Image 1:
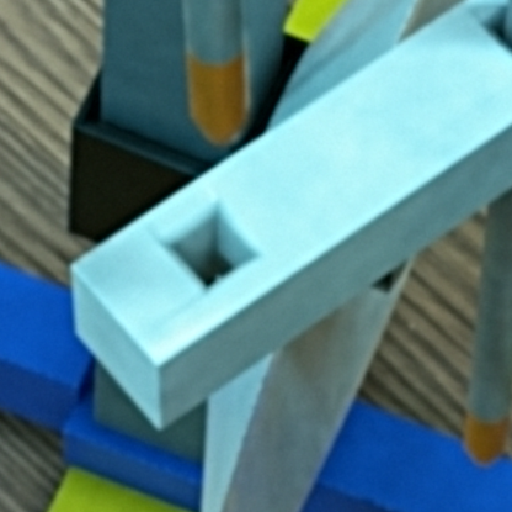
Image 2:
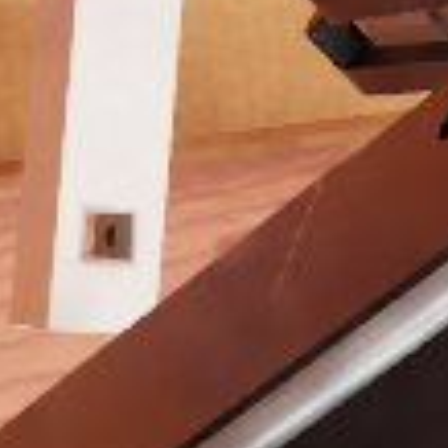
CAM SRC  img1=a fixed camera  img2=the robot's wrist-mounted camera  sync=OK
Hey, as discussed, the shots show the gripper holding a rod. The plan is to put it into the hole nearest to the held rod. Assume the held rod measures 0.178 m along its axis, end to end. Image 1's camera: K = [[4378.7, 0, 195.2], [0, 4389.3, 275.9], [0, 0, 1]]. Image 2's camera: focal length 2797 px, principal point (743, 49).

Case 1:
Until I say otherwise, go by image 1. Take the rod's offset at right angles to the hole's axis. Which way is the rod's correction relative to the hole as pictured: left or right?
Left
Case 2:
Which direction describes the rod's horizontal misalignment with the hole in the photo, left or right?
Right
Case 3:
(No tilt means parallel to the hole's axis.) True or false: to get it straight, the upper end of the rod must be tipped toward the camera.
True
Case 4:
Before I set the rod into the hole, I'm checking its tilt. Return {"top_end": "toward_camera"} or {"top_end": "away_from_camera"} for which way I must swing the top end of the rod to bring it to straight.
{"top_end": "toward_camera"}
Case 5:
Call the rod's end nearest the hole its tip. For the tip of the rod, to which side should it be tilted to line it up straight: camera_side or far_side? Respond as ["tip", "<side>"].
["tip", "far_side"]
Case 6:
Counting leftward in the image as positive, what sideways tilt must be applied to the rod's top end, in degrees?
-2°
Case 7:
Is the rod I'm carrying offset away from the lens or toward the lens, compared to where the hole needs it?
It's offset toward the lens.
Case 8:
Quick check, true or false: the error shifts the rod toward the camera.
True
